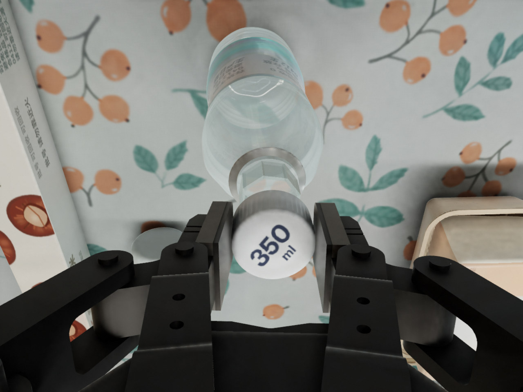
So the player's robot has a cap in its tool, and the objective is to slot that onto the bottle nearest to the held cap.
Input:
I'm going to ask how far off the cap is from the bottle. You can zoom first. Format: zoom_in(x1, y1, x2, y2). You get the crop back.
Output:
zoom_in(220, 160, 350, 290)
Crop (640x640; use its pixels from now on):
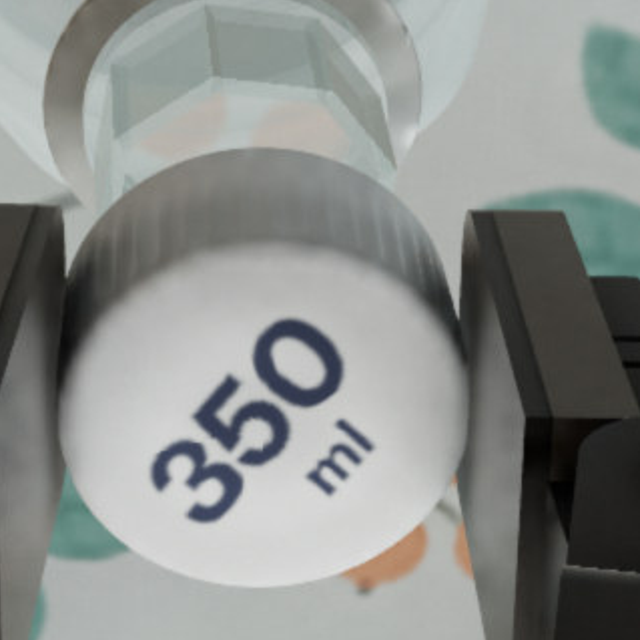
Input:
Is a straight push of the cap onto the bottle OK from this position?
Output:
No. Swing the cap's tail end 7 degrees away from the camera, pivoting on its leading end. Move the cap 2.6 mm towards the camera. Then guide it straight on.
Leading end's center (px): (255, 320)
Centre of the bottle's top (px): (245, 204)
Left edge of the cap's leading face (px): (62, 342)
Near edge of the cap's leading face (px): (234, 146)
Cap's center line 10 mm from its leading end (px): (262, 392)
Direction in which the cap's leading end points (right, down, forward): [-0.03, -0.46, 0.89]
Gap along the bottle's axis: 11.5 mm
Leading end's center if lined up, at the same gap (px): (256, 292)
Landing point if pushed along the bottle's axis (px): (244, 232)
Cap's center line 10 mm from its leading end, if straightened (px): (265, 405)
